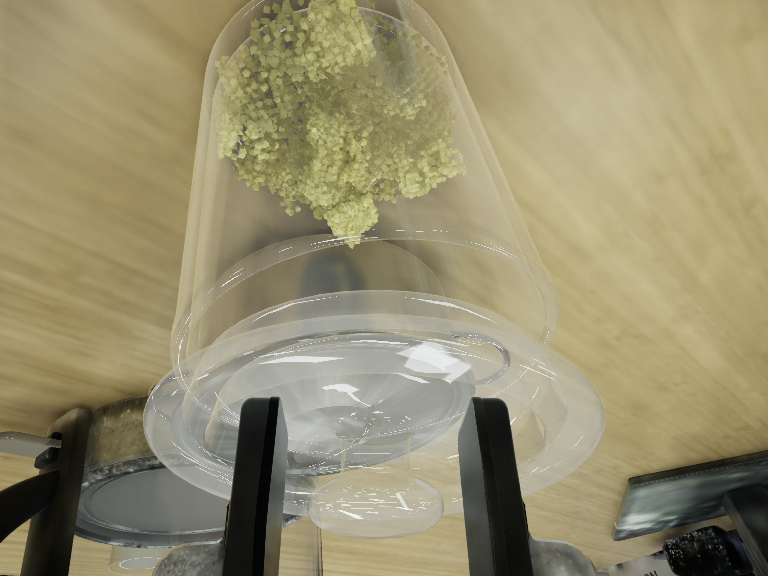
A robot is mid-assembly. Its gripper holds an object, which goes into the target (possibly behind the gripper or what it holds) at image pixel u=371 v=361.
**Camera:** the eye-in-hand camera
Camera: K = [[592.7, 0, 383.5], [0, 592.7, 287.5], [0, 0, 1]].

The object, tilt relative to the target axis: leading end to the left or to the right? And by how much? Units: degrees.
Right, 7.4 degrees
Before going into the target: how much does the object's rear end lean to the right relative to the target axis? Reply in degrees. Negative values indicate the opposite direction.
-7.4
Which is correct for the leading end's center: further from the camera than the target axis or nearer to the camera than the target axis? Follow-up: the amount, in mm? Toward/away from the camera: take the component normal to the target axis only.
0 mm
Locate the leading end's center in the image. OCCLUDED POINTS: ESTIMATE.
[375, 387]
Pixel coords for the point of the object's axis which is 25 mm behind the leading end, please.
[375, 503]
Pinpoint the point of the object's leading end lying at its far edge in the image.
[385, 452]
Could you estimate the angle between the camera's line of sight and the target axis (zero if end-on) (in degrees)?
59.7 degrees
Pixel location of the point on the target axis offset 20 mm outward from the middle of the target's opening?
[384, 445]
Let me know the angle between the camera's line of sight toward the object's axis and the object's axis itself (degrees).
62.5 degrees
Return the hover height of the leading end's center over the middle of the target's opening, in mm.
6 mm
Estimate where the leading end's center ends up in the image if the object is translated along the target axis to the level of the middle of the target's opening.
[371, 362]
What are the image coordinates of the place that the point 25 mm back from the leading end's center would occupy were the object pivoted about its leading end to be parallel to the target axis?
[392, 501]
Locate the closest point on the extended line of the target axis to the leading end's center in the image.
[375, 386]
